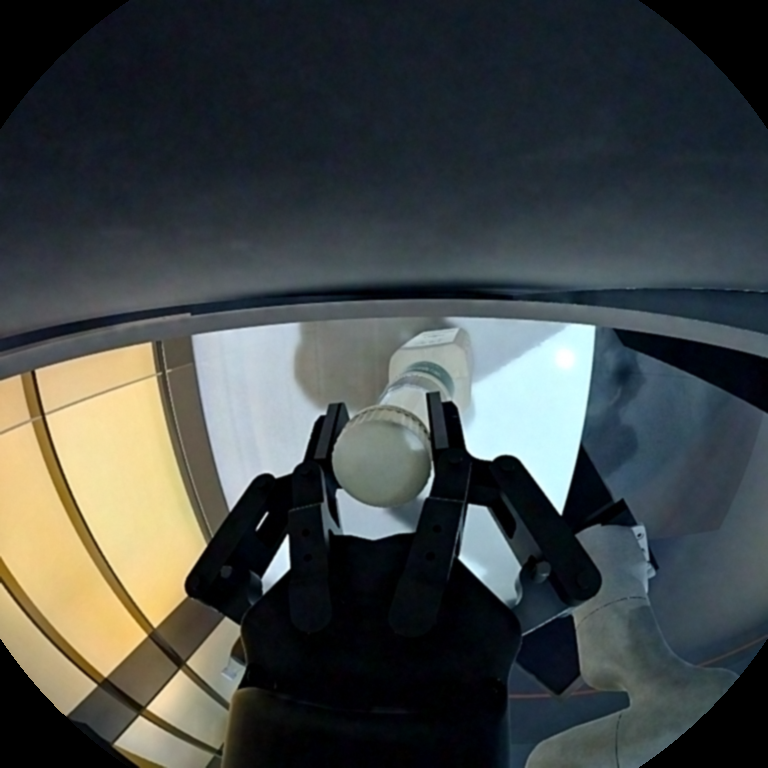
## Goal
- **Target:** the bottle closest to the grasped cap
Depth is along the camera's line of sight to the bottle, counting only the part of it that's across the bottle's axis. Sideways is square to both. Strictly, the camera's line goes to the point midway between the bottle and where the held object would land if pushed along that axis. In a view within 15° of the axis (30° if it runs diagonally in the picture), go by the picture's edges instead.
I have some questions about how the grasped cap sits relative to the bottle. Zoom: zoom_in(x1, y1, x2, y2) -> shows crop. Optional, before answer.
zoom_in(320, 350, 510, 540)
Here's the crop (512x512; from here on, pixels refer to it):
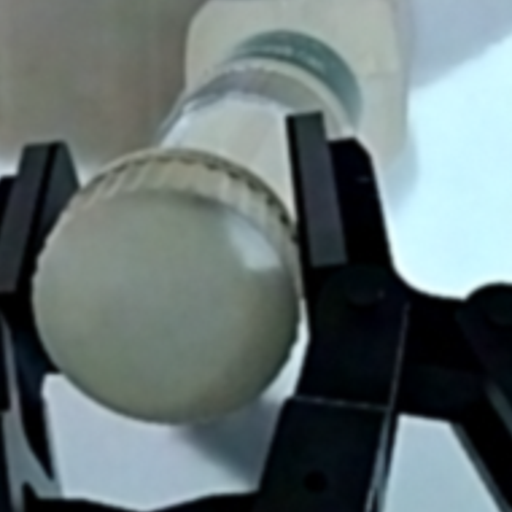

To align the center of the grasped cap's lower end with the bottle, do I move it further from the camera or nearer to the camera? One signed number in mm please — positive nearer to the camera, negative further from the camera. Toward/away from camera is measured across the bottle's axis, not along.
4

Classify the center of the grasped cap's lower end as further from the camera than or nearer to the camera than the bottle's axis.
Further

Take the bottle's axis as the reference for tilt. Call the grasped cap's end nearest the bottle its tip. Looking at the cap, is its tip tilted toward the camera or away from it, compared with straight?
away

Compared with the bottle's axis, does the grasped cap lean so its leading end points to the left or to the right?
Left
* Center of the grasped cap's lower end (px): [178, 265]
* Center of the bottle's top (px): [240, 185]
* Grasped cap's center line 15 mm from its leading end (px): [167, 304]
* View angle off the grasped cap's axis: 24°
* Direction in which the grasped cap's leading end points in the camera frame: [0.12, -0.20, 0.97]
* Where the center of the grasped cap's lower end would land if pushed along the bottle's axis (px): [223, 194]
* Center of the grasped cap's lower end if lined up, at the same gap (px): [198, 256]
